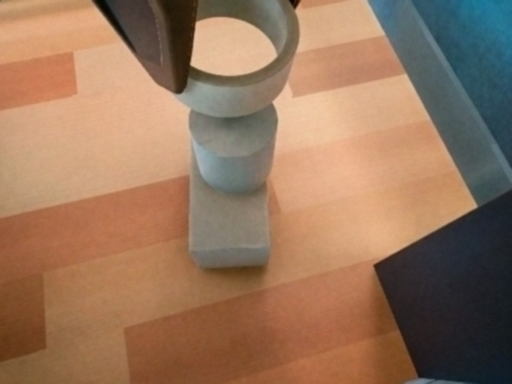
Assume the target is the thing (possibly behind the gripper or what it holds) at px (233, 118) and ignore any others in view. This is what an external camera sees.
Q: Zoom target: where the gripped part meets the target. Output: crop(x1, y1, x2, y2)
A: crop(110, 10, 330, 230)
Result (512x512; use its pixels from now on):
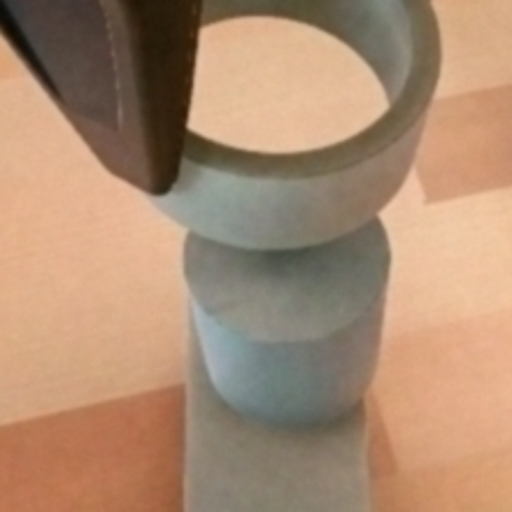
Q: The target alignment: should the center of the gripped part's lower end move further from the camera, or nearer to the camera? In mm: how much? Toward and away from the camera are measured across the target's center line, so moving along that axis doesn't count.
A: 13.0 mm nearer
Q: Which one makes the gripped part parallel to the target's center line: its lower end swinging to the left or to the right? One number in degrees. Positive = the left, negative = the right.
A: -5
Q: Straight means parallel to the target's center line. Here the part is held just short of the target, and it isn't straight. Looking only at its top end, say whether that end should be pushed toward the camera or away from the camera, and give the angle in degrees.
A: Away from the camera, 5°
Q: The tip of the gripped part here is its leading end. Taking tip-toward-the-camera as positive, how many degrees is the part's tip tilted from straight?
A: -5 degrees
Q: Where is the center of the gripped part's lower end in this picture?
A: (267, 117)
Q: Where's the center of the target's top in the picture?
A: (286, 252)
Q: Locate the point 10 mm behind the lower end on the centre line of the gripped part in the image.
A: (269, 62)
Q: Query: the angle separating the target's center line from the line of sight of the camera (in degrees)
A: 35
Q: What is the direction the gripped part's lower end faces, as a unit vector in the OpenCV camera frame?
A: [-0.11, 0.33, 0.94]
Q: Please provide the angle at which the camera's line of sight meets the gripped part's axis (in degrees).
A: 39
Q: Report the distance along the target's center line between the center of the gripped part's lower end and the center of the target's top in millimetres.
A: 12.0 mm
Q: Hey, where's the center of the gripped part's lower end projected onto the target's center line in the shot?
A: (283, 196)
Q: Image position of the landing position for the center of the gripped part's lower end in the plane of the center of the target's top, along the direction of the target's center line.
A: (271, 177)
